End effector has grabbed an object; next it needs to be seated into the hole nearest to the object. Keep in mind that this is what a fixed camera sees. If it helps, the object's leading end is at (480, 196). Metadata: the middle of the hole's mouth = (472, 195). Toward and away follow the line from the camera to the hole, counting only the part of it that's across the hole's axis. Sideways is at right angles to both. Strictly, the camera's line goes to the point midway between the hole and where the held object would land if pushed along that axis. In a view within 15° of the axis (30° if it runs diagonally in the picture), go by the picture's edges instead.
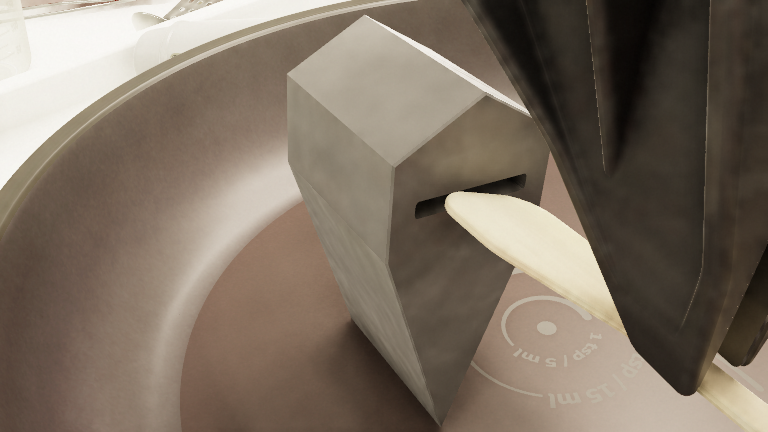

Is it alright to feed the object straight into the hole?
No. Swing the object's back end 2.6° away from the camera, pivoting on its leading end. Twist it 17.4° counterclockwise, as seen from its back end. Shift the object 0.9 mm down in the image and 1.8 mm away from the camera. Then guide it straight in.
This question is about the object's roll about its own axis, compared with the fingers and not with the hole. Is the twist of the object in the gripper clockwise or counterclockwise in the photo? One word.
clockwise
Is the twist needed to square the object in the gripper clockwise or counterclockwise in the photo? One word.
counterclockwise
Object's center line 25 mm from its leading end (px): (553, 255)
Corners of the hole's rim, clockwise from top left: (415, 202), (527, 172), (524, 189), (414, 219)
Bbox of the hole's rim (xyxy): [414, 172, 527, 219]
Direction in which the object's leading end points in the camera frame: [-0.48, -0.47, 0.74]
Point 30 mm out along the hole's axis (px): (561, 267)
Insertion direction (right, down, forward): [-0.50, -0.49, 0.71]
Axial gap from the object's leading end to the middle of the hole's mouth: 3.6 mm
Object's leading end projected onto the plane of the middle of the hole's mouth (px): (471, 189)
